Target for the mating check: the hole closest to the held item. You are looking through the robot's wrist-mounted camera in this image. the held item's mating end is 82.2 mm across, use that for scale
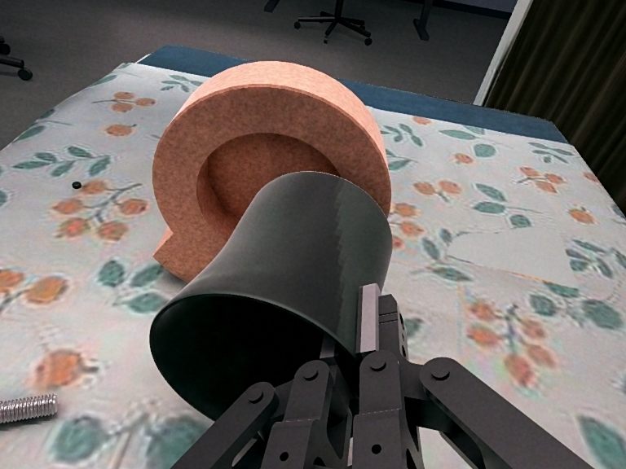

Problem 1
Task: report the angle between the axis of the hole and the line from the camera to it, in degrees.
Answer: 36°
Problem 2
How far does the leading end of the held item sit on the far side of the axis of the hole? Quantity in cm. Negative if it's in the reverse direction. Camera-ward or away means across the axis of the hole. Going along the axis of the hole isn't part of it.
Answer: 0.86
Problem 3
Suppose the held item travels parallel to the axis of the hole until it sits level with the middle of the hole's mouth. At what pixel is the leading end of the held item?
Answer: (319, 221)
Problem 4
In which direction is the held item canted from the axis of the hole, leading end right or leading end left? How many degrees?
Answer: right, 12°
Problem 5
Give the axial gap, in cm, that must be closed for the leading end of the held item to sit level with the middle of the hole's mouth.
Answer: 1.39 cm
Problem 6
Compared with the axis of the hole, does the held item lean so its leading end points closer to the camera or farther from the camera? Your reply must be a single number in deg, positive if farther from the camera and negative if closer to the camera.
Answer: 1
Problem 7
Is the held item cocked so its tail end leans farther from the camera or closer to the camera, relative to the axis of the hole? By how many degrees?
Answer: closer, 1°
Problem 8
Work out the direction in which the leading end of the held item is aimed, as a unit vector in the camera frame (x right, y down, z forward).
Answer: [0.26, -0.57, 0.78]
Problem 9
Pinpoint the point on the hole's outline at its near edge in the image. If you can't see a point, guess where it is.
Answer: (278, 133)
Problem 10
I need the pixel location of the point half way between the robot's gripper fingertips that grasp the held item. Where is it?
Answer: (360, 316)
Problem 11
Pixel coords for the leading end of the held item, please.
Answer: (318, 236)
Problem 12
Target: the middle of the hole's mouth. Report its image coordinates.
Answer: (271, 202)
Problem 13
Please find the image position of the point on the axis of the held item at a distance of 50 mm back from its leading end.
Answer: (292, 297)
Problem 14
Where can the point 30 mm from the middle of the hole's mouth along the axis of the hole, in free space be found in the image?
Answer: (263, 235)
